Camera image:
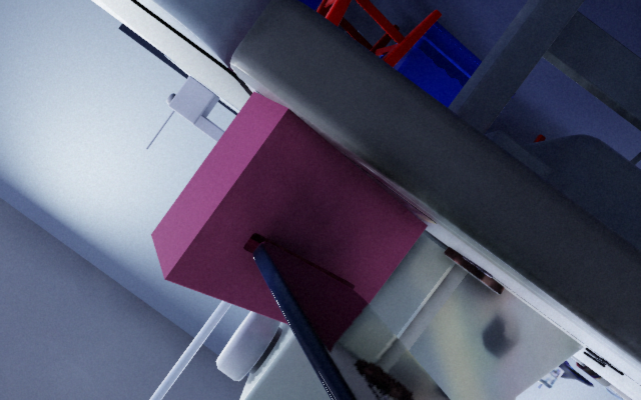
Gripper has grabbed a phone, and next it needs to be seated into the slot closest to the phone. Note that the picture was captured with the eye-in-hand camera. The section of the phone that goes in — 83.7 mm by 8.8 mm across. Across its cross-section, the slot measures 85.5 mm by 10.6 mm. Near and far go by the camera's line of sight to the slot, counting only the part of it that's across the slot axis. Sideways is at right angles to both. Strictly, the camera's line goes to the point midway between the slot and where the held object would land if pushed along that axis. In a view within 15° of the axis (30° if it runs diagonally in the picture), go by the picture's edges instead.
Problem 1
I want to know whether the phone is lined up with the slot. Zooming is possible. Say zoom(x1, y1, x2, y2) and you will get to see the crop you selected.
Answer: zoom(240, 110, 530, 400)
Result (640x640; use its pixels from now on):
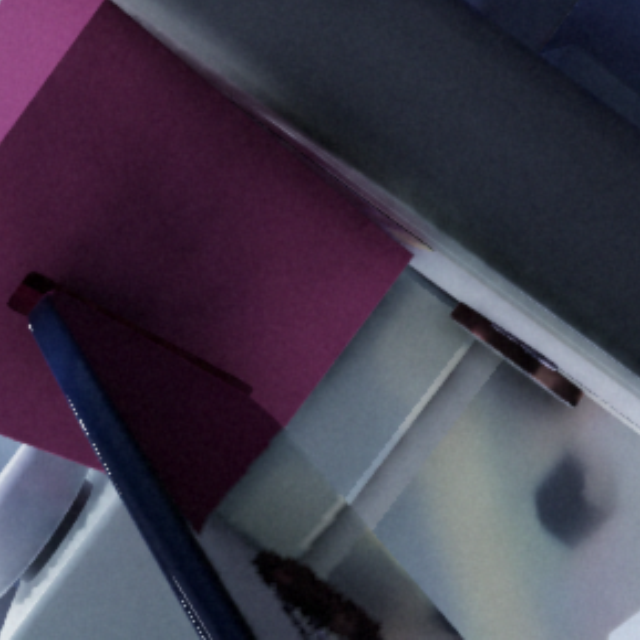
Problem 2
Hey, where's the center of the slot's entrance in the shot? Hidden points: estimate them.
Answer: (144, 351)
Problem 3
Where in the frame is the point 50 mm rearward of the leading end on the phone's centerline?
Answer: (243, 481)
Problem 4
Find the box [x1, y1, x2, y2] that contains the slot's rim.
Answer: [4, 268, 255, 416]
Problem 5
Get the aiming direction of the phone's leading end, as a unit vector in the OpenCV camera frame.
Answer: [-0.41, -0.37, 0.84]
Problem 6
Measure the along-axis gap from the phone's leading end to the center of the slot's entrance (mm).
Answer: 3.0 mm
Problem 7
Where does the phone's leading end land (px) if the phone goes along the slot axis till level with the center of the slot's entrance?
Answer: (145, 350)
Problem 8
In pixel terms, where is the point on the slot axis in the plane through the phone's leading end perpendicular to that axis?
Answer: (149, 357)
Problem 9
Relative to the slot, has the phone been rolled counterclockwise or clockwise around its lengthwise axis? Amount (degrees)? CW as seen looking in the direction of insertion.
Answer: clockwise, 0.2 degrees
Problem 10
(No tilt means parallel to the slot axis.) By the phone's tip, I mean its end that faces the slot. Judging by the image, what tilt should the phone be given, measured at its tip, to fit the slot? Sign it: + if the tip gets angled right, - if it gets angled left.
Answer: -2.5°
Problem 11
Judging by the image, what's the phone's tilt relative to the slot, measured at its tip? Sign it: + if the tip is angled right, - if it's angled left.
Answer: 2.5°
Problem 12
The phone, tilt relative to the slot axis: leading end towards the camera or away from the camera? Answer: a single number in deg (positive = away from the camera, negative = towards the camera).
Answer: 4.1
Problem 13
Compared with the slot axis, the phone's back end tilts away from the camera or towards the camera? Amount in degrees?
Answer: towards, 4.1 degrees
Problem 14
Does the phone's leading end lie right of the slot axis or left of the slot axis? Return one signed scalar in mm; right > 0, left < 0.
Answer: 0.3
